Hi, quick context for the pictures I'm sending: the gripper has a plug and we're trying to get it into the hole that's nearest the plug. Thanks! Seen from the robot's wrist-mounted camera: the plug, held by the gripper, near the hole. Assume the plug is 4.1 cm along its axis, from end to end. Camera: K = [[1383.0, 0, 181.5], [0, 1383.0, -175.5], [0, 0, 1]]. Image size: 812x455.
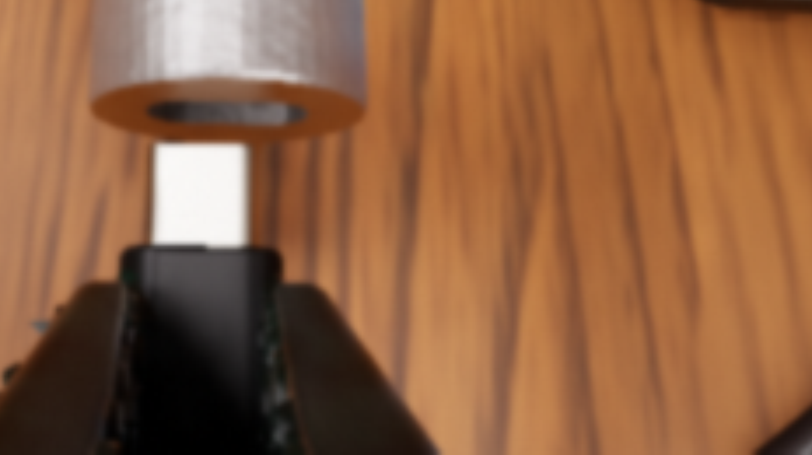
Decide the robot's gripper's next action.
Move the plug 2 mm right and 3 mm to the far side. Then guide it straight in.
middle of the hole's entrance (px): (227, 113)
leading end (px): (202, 146)
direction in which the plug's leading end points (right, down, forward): [0.02, -0.92, 0.40]
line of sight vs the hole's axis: 77 deg
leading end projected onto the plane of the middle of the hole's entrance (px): (203, 102)
